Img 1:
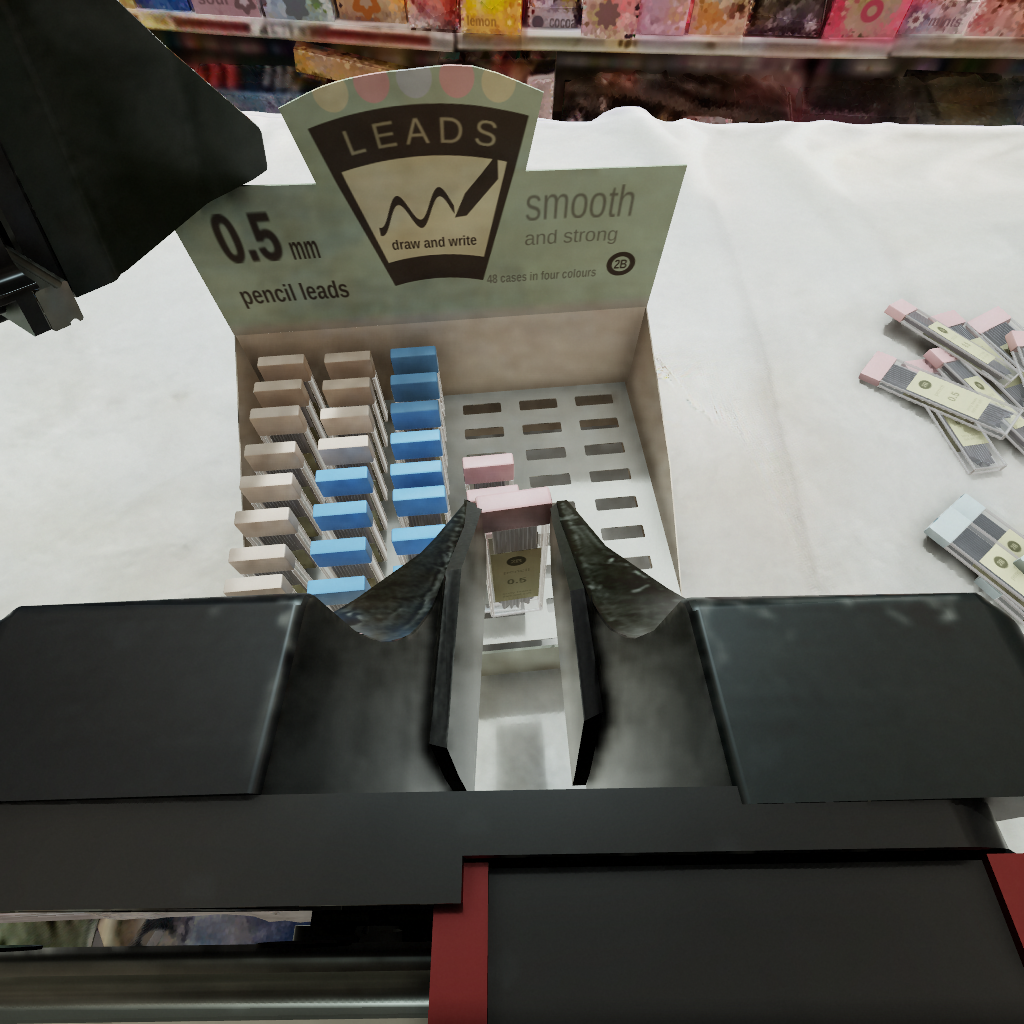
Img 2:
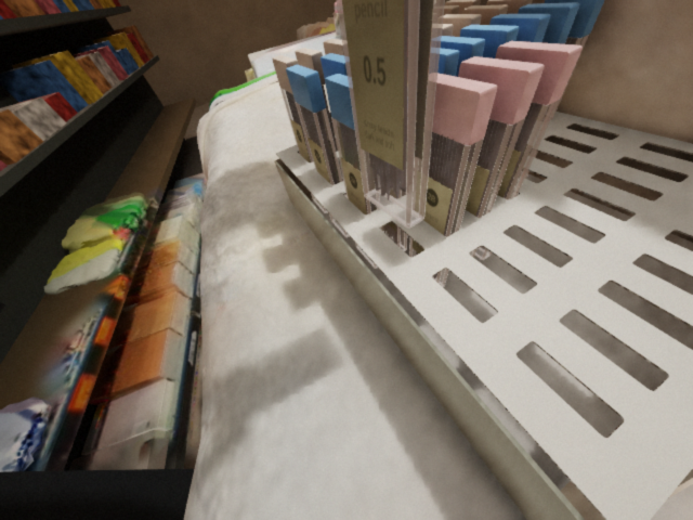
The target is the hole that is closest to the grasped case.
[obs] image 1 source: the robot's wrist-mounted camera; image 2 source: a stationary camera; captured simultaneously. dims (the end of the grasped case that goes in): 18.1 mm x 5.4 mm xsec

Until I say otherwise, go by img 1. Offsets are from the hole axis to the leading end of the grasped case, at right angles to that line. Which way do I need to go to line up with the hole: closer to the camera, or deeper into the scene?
Deeper into the scene.

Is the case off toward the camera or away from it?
toward

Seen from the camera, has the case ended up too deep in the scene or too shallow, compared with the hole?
Too shallow

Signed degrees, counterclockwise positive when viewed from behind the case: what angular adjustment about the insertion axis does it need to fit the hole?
-3

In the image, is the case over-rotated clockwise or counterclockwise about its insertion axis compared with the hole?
counterclockwise

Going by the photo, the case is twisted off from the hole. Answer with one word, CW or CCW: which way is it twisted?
CCW

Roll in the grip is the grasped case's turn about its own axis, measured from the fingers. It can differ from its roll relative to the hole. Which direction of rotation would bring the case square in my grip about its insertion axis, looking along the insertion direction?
Clockwise

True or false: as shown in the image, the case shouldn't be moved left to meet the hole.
False

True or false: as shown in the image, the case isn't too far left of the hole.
True
